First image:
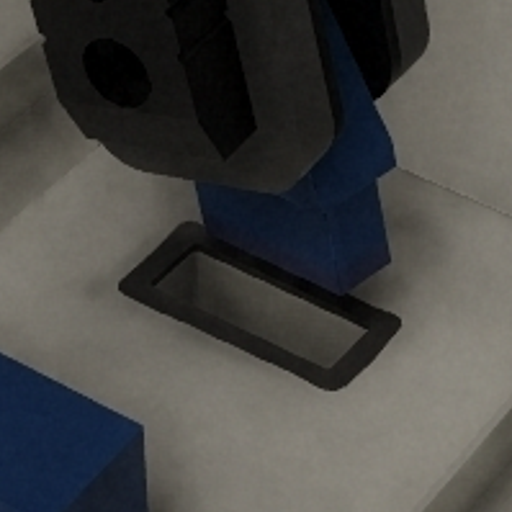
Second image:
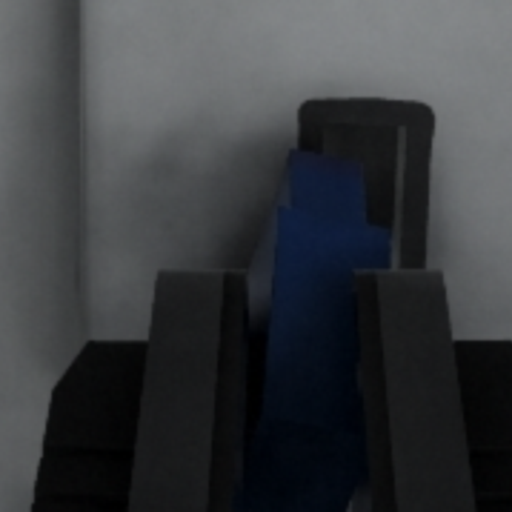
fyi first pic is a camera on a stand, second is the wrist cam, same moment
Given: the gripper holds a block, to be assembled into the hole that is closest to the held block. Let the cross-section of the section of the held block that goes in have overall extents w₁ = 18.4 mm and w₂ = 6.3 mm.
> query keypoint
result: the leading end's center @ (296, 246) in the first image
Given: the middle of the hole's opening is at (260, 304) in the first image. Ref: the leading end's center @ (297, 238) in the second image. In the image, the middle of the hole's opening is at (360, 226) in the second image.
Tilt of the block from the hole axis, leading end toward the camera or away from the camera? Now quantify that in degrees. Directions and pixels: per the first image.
toward, 7 degrees

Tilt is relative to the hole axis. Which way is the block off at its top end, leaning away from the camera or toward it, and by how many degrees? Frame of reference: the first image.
Away from the camera, 7°

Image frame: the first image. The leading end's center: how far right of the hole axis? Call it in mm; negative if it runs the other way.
3.0

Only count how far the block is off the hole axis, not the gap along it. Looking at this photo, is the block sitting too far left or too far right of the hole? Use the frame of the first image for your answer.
It's sitting too far right.

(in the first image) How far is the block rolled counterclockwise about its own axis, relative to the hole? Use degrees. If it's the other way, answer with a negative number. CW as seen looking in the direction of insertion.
-13

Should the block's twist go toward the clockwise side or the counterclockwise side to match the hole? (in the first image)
counterclockwise

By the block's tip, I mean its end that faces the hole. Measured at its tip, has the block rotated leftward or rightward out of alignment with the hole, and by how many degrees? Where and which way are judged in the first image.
Rightward, 12°

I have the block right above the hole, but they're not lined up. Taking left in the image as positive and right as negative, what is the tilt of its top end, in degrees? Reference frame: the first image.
12°

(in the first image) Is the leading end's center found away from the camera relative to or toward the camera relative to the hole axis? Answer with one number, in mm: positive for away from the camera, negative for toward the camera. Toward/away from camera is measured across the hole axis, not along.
4.7
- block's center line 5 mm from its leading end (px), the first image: (287, 200)
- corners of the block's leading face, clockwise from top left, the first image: (205, 232), (254, 199), (392, 261), (341, 296)
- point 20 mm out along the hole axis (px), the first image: (268, 128)
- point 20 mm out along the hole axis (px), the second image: (369, 337)
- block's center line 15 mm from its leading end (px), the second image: (299, 360)
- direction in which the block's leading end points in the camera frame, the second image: [-0.01, -0.52, 0.85]
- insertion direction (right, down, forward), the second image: [0.00, -0.30, 0.95]
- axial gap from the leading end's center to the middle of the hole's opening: 3.0 mm
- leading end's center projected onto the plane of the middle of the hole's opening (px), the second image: (297, 223)
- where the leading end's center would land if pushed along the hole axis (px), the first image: (295, 271)
